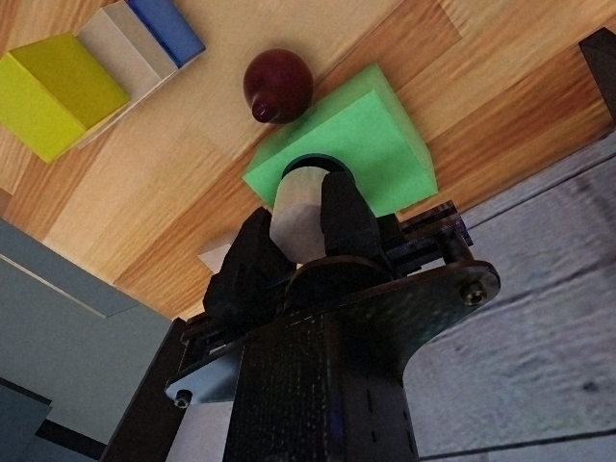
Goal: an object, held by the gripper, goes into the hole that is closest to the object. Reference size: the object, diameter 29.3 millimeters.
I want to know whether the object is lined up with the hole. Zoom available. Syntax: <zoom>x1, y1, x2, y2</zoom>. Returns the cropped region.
<zoom>240, 110, 400, 270</zoom>
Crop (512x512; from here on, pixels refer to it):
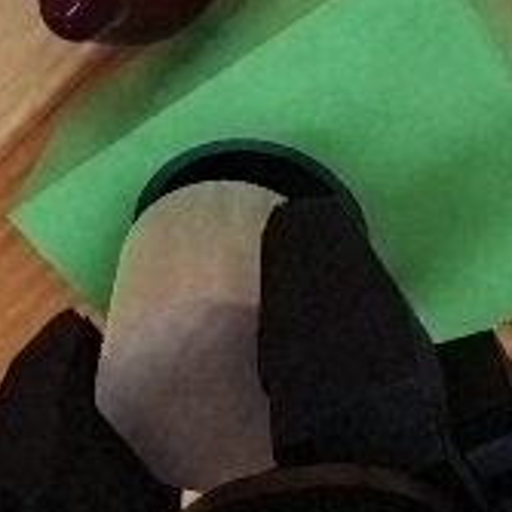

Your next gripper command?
Swing the object's rear end 6° to the left and 5° further from the camera, pivoting on its leading end. Move the object 2.5 mm to the right. Then push it straight in.

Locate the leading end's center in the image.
(224, 273)

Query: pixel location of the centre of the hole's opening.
(249, 246)

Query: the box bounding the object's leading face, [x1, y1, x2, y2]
[119, 178, 329, 359]

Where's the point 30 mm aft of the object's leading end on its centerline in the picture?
(217, 404)

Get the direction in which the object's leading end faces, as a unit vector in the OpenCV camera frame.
[0.03, -0.59, 0.80]

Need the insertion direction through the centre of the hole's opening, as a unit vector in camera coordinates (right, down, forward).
[0.16, -0.64, 0.75]

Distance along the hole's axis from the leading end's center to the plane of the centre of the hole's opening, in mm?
7.5 mm

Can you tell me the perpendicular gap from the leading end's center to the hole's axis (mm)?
2.5 mm
